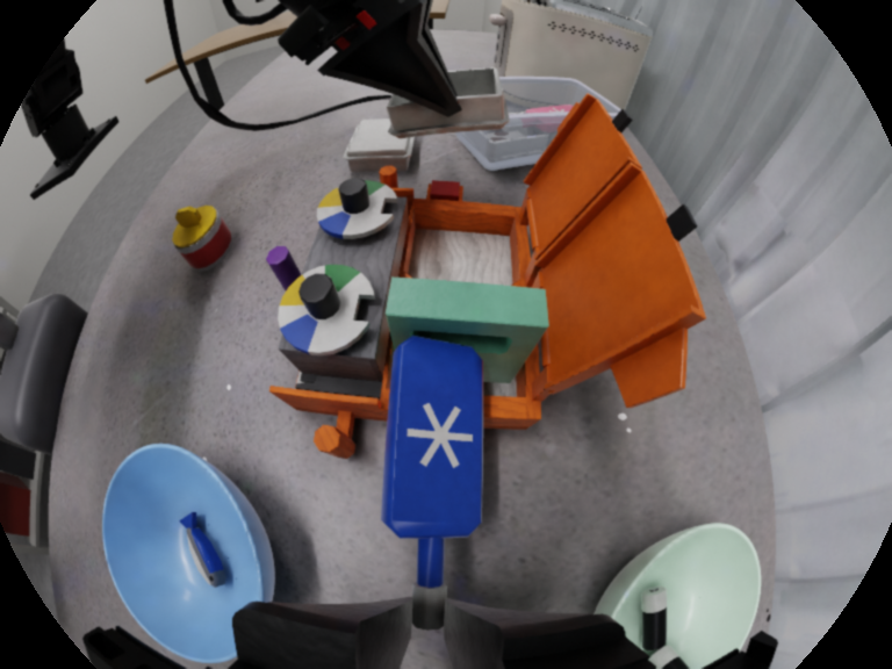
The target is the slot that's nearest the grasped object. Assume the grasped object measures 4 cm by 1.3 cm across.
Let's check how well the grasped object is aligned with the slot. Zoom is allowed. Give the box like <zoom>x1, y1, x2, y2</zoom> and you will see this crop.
<zoom>220, 209, 680, 669</zoom>
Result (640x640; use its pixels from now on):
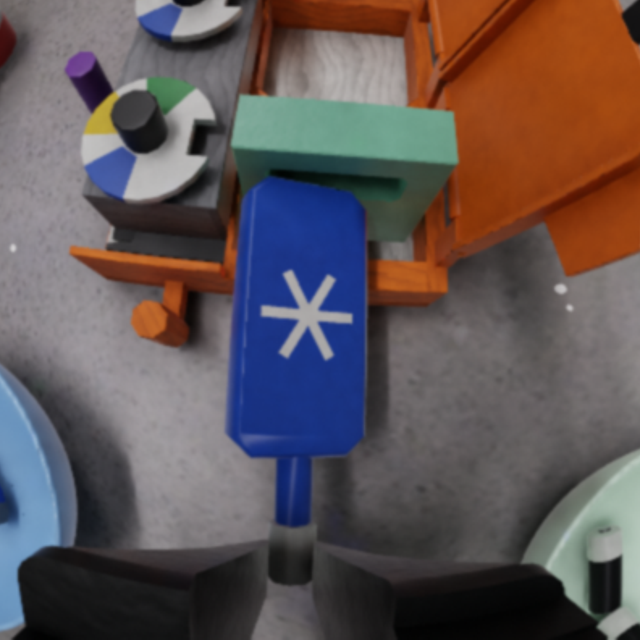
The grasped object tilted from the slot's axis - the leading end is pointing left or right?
left
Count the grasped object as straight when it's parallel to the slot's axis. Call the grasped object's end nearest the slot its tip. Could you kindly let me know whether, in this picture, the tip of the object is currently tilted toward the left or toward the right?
The tip is tilted toward the left.
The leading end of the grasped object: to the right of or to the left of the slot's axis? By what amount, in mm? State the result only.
left, 9.5 mm
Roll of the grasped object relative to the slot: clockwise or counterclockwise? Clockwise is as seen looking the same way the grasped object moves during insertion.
clockwise
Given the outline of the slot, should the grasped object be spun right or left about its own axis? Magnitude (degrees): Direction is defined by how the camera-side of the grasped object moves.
left, 20 degrees
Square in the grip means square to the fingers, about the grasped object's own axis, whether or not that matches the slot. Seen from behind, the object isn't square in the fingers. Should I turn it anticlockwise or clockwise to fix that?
anticlockwise
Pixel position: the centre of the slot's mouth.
(335, 186)
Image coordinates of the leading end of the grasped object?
(306, 188)
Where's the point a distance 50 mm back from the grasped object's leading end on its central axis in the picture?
(299, 343)
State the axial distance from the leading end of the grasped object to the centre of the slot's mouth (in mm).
1.3 mm
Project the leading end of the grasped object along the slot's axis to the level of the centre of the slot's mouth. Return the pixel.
(306, 184)
